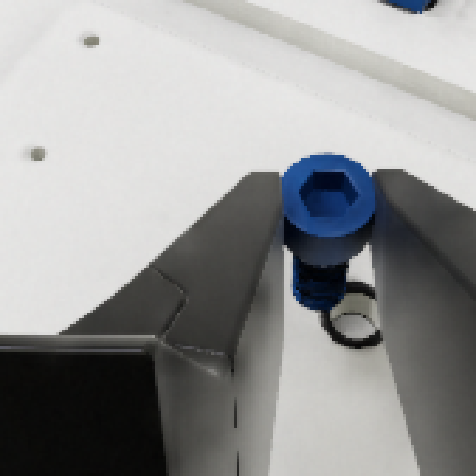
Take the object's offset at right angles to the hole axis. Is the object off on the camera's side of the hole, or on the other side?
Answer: the camera's side

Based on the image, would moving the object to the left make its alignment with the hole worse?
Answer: Yes
